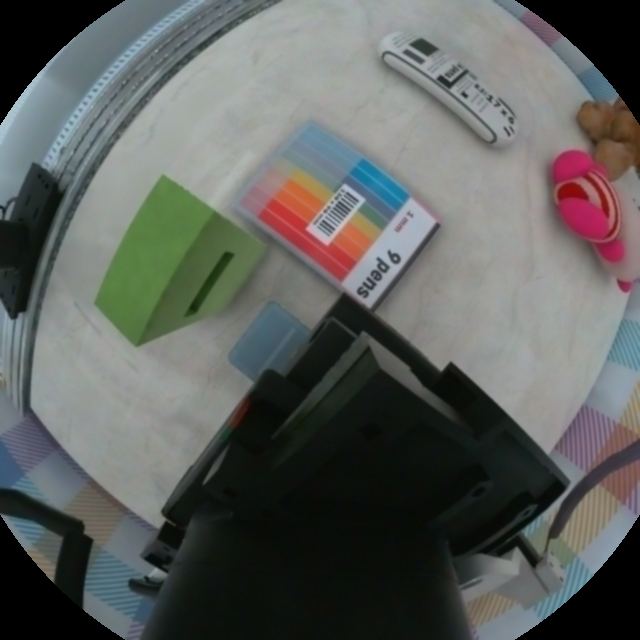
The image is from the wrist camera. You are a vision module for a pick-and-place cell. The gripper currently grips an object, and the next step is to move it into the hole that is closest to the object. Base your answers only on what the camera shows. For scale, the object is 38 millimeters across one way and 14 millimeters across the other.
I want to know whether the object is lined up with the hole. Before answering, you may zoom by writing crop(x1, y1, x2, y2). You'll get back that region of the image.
crop(120, 210, 310, 400)
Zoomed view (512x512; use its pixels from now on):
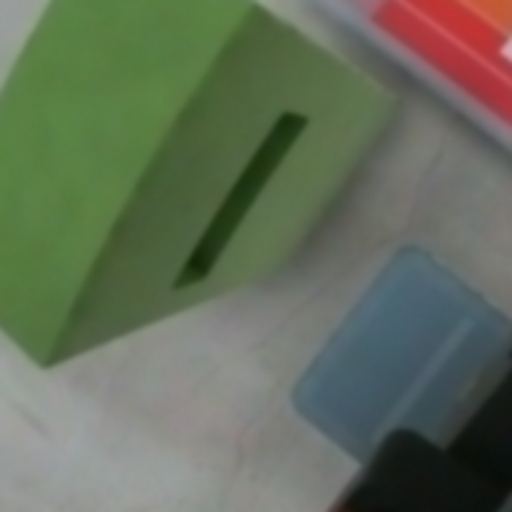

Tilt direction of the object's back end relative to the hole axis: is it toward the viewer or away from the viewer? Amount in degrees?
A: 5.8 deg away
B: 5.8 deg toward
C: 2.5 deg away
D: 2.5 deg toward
B

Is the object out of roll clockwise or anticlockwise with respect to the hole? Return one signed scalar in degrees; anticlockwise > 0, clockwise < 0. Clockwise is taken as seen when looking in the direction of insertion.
-11.0

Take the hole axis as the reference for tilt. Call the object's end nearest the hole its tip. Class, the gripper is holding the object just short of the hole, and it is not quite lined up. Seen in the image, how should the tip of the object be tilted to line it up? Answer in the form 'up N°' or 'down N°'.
down 2.0°

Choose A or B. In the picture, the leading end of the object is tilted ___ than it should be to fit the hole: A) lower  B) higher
B

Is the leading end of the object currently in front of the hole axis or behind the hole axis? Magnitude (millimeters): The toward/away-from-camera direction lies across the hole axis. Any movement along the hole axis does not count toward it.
0.4 mm in front

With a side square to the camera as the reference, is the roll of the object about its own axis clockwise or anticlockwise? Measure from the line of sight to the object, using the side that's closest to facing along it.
Anticlockwise
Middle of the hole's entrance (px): [239, 201]
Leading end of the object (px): [350, 320]
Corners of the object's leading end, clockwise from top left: [404, 239], [413, 248], [304, 391], [283, 397]
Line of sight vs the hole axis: 72.5 deg
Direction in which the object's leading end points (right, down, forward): [-0.79, -0.62, -0.01]
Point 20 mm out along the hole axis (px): [318, 263]
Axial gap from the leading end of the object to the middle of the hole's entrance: 31.5 mm
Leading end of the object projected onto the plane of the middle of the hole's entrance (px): [224, 220]
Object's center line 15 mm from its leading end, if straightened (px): [413, 367]
